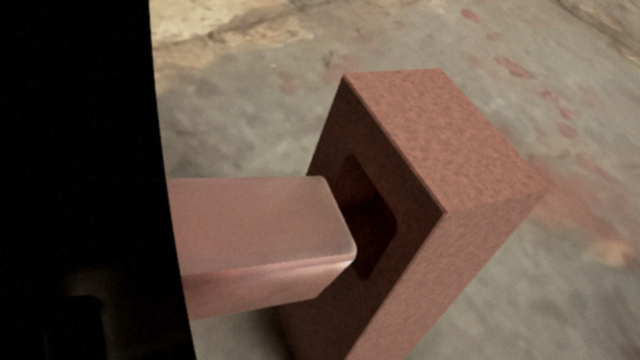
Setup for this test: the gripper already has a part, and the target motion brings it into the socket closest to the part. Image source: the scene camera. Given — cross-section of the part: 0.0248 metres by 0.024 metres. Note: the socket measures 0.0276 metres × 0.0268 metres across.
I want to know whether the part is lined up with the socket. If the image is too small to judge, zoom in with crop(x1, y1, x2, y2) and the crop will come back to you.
crop(110, 30, 440, 360)
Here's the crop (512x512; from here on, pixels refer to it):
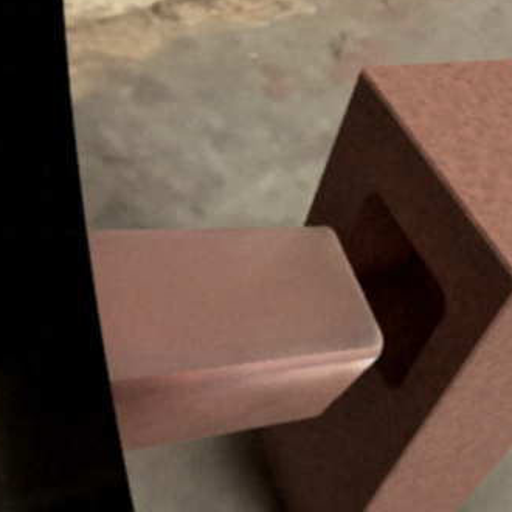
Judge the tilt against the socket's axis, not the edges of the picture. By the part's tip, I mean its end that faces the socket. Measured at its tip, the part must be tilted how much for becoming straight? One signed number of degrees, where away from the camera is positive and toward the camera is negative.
-8°
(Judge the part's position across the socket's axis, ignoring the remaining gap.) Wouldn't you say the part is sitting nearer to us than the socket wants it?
Yes
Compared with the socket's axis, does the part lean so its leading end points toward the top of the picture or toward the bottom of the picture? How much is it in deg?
down, 6°
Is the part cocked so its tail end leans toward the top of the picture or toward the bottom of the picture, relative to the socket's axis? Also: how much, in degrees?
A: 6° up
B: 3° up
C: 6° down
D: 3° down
A
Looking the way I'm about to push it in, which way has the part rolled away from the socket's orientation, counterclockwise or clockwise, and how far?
Clockwise, 7°.
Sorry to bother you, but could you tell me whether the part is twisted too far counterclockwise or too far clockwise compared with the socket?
Clockwise
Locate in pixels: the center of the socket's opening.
(382,292)
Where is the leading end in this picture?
(320,322)
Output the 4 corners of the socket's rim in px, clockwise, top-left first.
(371,183), (451,301), (393,397), (328,284)
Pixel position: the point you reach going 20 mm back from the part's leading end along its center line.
(213,333)
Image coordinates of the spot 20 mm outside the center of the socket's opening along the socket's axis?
(281,314)
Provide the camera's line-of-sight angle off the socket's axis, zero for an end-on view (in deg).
58°
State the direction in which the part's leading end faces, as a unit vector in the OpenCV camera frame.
[0.81, -0.02, 0.59]
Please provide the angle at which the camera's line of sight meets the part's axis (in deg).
55°
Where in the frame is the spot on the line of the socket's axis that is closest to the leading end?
(312,307)
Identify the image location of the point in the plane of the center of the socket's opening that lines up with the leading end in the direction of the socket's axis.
(391,305)
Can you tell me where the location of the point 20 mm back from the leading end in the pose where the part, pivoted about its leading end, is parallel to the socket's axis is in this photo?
(207,348)
